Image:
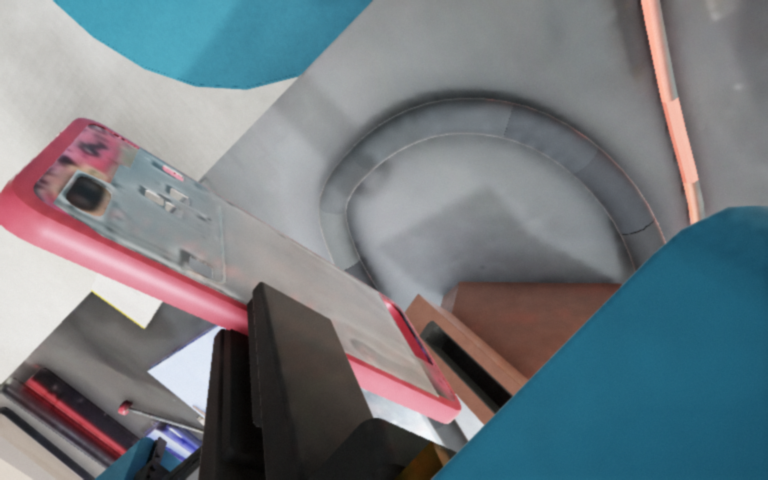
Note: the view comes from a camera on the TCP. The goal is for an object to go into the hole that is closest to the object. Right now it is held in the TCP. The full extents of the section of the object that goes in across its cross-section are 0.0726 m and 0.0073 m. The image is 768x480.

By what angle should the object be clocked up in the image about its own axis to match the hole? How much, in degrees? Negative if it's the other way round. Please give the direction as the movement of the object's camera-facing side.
8
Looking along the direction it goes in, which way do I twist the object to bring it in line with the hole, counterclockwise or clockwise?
Twist it 8° counterclockwise.
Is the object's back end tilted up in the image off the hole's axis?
yes
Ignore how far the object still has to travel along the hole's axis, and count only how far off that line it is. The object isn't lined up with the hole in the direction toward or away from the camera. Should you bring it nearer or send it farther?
Nearer
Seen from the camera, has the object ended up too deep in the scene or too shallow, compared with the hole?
Too deep
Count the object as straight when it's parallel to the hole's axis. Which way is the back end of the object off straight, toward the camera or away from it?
Away from the camera, by 4°.
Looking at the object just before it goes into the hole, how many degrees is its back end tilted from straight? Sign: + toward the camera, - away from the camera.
-4°
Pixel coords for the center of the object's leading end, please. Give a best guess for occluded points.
[424, 357]
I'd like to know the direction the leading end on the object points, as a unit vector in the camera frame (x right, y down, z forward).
[0.69, 0.49, 0.53]
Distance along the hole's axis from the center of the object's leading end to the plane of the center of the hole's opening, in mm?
26.1 mm
